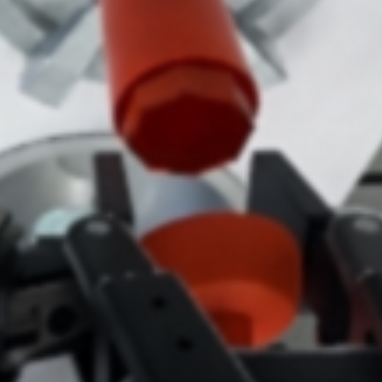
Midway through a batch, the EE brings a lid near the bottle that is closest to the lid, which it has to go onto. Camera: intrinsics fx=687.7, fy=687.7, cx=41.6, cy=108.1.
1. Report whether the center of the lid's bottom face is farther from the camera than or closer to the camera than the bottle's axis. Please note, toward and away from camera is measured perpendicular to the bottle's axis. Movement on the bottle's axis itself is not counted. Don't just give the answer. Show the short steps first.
Leading end at (208, 264), bottle at (189, 136)
Gap along the axis ≈ 30.5 mm
Pushed straight on, it lands at (191, 151)
Its miss has a component of 15.7 px farther from the camera
Scale that way ≈ 2.91 px/mm
Offset = 15.7 / 2.91 = 5.4 mm
So: Farther
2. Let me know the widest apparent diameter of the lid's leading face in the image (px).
179 px
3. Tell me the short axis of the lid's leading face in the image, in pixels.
97 px
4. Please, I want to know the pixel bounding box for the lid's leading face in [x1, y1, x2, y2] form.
[121, 210, 299, 308]
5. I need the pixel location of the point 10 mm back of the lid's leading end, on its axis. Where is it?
(216, 308)
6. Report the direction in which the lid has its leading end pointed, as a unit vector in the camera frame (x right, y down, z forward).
[0.02, -0.70, 0.72]
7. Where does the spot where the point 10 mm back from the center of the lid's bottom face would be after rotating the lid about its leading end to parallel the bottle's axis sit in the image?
(215, 308)
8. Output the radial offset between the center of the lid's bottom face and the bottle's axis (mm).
5.4 mm
